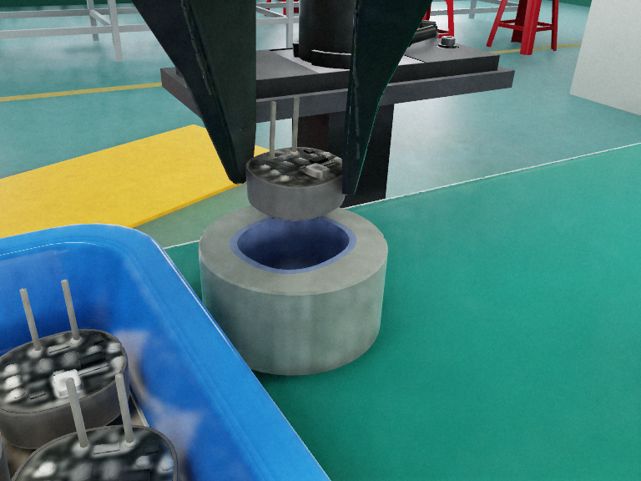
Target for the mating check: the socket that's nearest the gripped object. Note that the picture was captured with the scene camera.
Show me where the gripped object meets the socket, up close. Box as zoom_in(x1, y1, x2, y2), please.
zoom_in(150, 60, 420, 330)
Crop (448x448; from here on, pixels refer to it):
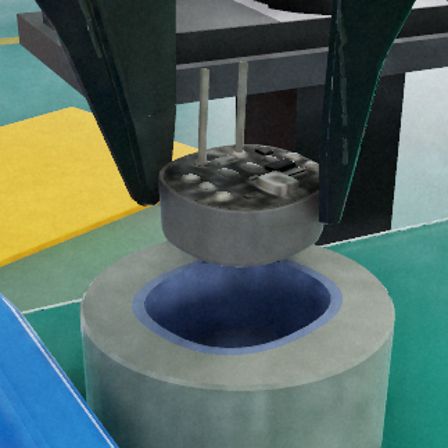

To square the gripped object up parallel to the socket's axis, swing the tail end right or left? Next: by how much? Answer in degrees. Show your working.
Lower end at (242, 232)
20 mm back along its center line: (249, 117)
If it were straight, that would be at (244, 116)
The difference has a component of 4.7 px right
At about 6.39 px/mm, that's 4.7 / 6.39 = 0.7 mm
Its tail end leans asin(0.7 / 20) = 2° that way, so its lower end points left
=> 2° left

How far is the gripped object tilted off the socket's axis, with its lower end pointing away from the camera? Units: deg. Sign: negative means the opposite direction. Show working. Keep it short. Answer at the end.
If it were straight, the gripped object would be seen about 65° from end-on
It's seen about 64° from end-on
Its tail end leans 65 - 64 = 1° towards the camera, so its lower end points away from the camera
=> 1

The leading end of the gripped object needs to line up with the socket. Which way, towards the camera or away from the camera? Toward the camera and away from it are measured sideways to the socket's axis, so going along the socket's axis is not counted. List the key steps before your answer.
Lower end at (242, 232), socket at (238, 299)
Gap along the axis ≈ 6.1 mm
Pushed straight in, it lands at (242, 264)
Its miss has a component of 34.1 px away from the camera
Scale that way ≈ 2.86 px/mm
Offset = 34.1 / 2.86 = 11.9 mm
=> towards
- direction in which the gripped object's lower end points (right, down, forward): [-0.07, 0.86, 0.50]
